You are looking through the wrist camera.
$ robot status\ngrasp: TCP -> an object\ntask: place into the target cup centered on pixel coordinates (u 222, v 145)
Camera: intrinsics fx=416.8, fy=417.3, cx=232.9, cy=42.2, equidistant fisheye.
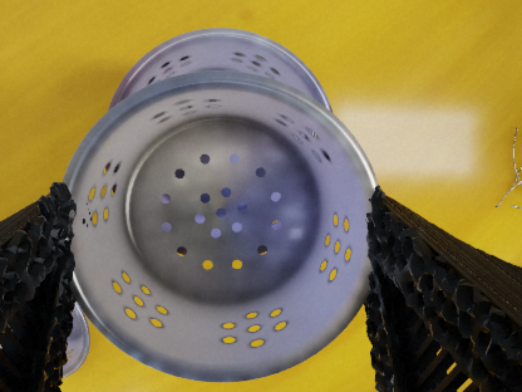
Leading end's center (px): [221, 212]
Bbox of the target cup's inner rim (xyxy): [113, 36, 328, 250]
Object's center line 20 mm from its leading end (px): [220, 225]
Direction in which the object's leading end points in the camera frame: [-0.02, 0.24, 0.97]
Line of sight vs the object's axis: 10°

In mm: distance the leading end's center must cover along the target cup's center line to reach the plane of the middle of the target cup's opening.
Hard to tell when looking along the axis: probably 2 to 15 mm. A look from the side would help.
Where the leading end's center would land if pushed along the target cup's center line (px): [220, 210]

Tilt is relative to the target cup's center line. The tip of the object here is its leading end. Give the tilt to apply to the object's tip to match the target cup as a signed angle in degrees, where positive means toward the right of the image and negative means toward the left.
-4°

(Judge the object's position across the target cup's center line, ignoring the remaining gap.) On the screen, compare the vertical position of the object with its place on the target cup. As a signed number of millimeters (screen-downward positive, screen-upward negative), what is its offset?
+20.5 mm

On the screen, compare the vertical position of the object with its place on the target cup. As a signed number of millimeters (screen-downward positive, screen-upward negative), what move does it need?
-20.5 mm

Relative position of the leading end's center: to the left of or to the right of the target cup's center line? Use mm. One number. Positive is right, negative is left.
-0.7

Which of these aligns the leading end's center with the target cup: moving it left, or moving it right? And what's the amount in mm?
0.7 mm right
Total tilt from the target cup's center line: 4°
